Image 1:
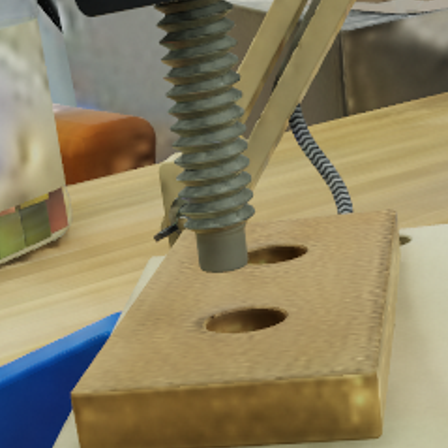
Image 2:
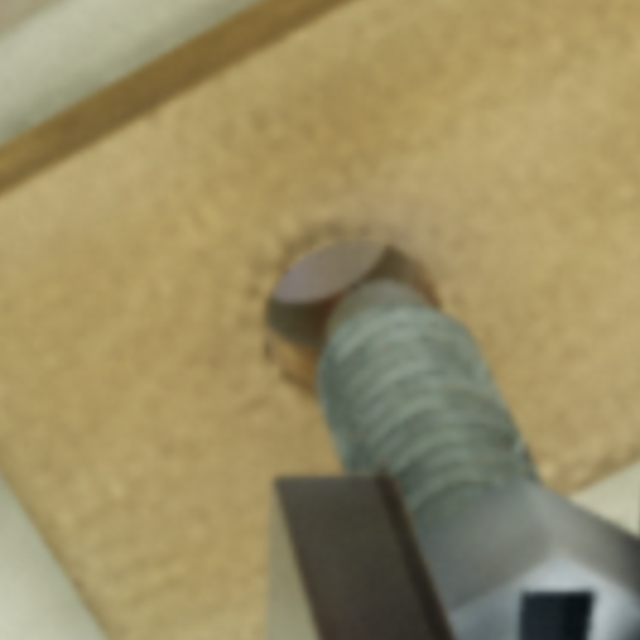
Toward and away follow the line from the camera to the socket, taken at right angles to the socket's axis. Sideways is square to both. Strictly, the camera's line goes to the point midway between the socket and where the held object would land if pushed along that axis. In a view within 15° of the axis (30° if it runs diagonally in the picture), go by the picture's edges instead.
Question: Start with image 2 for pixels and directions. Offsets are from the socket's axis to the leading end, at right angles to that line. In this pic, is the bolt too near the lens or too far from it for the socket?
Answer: Too near

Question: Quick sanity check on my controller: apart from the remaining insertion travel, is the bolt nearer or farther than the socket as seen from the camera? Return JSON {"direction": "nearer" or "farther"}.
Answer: {"direction": "nearer"}

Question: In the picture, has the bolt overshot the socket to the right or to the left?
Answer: It has overshot to the right.

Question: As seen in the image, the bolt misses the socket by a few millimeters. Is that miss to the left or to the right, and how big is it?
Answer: To the right, 1.5 mm
